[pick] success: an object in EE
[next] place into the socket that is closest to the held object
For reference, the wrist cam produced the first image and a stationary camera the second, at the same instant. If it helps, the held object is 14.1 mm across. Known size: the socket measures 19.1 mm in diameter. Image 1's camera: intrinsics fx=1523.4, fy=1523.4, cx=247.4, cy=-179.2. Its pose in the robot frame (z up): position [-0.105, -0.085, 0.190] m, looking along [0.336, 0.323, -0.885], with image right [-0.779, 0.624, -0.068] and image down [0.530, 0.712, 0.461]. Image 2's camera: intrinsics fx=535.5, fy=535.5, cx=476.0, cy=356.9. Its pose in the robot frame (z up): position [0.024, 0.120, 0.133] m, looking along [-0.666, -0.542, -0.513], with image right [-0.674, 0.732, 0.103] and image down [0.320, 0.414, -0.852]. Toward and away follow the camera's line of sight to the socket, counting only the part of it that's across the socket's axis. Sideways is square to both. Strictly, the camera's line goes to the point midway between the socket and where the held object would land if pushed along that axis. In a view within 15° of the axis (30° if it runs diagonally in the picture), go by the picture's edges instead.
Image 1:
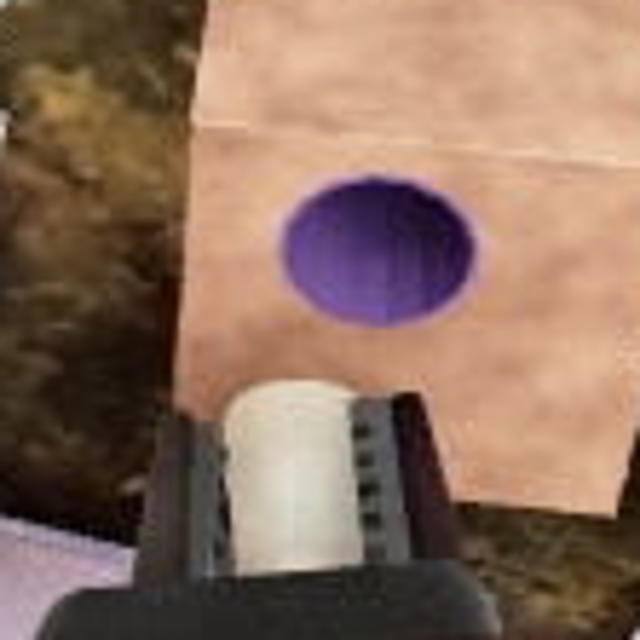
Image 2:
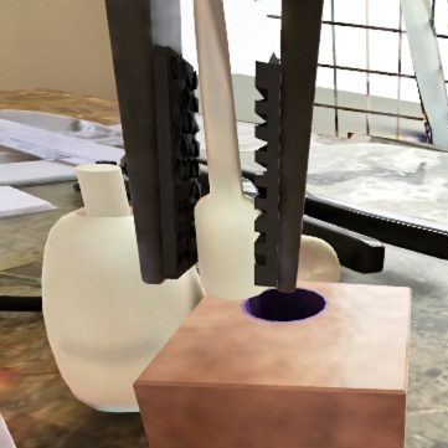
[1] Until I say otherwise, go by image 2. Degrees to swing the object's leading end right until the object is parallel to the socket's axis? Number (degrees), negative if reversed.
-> 2
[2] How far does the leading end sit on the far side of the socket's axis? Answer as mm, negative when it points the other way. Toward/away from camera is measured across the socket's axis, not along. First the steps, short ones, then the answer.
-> Image 2: leading end at x=236, y=279, socket at x=286, y=303
Image 1: leading end at x=295, y=415, socket at x=378, y=252
Let g be the gap along the axis, d the offset away from image 2's camera, and s the offset to the right in image 2
s ≈ -10.3 mm
In image 2 it looks 5.9 mm out along the axis: 0.9 g + 0.44 d + 0.02 s = 5.9
In image 1 it looks 15.9 mm out along the axis: 0.68 g - 0.72 d - 0.12 s = 15.9
Solving: g = 11.5 mm, d = -9.5 mm
Final answer: -9.5
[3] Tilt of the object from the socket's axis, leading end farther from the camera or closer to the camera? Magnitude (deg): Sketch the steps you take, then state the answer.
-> If it were straight, the object would be seen about 67° from end-on
It's seen about 52° from end-on
Its tail end leans 67 - 52 = 15° closer to the camera, so its leading end points farther from the camera
Final answer: farther, 15°
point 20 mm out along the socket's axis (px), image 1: x=380, y=407
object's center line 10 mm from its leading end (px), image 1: x=300, y=514
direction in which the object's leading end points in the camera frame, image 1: [-0.03, -0.66, 0.75]
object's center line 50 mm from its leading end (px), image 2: x=211, y=25
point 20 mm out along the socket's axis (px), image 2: x=279, y=226
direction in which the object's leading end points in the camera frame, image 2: [-0.23, 0.70, 0.68]
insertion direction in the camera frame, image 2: [-0.10, 0.85, 0.51]
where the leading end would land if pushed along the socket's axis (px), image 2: x=242, y=324
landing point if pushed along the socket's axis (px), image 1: x=299, y=330
